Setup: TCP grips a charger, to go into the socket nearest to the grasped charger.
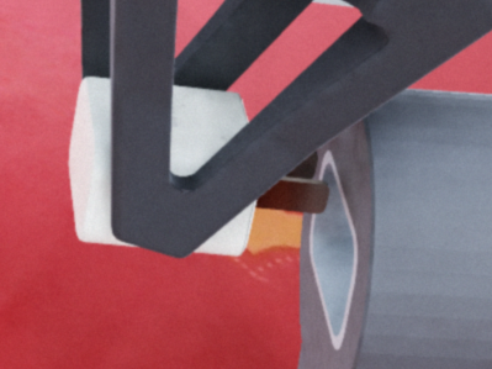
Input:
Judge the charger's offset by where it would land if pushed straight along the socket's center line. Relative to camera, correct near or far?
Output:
Far

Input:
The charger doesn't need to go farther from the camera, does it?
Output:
Yes, it does.

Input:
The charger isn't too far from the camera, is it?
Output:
No, it isn't.

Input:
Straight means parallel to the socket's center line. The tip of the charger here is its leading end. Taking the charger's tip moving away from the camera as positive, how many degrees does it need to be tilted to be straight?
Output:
-2°

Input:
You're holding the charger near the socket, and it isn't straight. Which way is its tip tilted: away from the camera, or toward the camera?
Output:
away

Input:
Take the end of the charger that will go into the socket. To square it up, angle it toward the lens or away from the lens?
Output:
Toward the lens

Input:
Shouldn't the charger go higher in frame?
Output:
No

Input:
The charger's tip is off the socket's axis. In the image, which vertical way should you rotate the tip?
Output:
Up

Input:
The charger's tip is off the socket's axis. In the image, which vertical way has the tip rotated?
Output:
Down

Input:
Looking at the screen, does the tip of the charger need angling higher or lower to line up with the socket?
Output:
Higher
